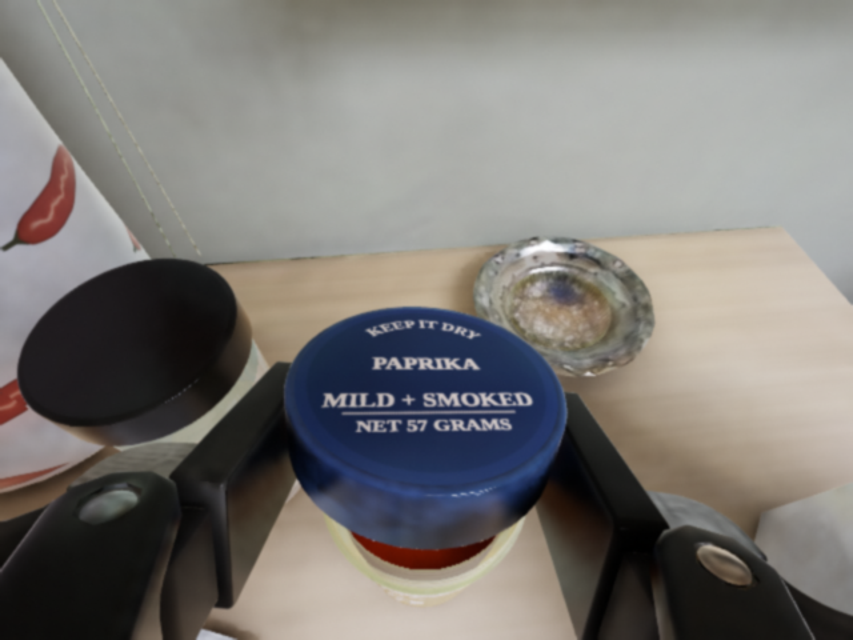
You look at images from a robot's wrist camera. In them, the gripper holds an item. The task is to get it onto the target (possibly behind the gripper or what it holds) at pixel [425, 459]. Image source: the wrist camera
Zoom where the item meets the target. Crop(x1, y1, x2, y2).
crop(160, 200, 600, 640)
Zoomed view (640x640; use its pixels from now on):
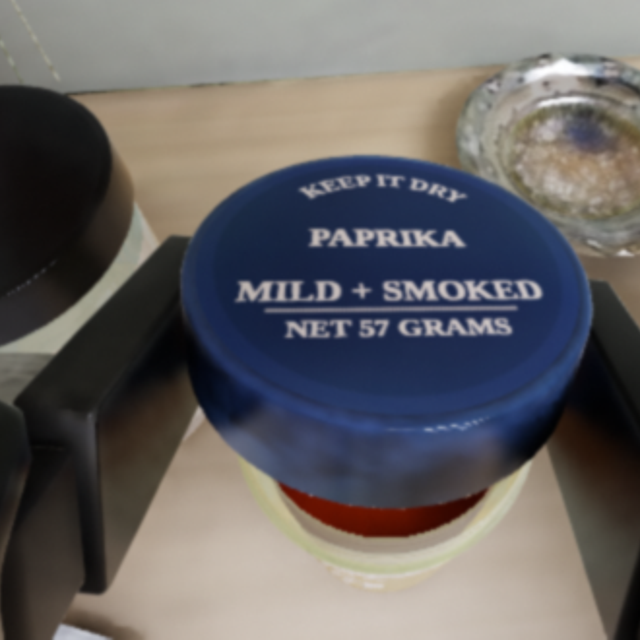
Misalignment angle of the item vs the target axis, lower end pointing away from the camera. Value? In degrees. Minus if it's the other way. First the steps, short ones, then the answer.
Lower end at (381, 325)
10 mm back along its center line: (387, 269)
If it were straight, that would be at (381, 293)
The difference has a component of 27.2 px further from the camera
At about 7.26 px/mm, that's 27.2 / 7.26 = 3.7 mm
Its rear end leans asin(3.7 / 10) = 22° that way, so its lower end points nearer to the camera
Answer: -22
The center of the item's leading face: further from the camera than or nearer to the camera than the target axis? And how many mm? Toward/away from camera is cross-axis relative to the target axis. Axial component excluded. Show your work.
Lower end at (381, 325), target at (386, 376)
Gap along the axis ≈ 11.6 mm
Pushed straight on, it lands at (381, 354)
Its miss has a component of 21.9 px further from the camera
Scale that way ≈ 6.61 px/mm
Offset = 21.9 / 6.61 = 3.3 mm
Answer: Further, 3.3 mm
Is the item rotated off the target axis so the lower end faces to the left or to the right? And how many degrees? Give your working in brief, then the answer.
Lower end at (381, 325)
10 mm back along its center line: (387, 269)
If it were straight, that would be at (381, 293)
The difference has a component of 5.6 px to the right
At about 7.97 px/mm, that's 5.6 / 7.97 = 0.7 mm
Its rear end leans asin(0.7 / 10) = 4° that way, so its lower end points to the left
Answer: Left, 4°
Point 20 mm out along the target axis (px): (387, 324)
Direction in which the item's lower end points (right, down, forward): [-0.08, 0.85, 0.53]
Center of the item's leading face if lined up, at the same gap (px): (386, 349)
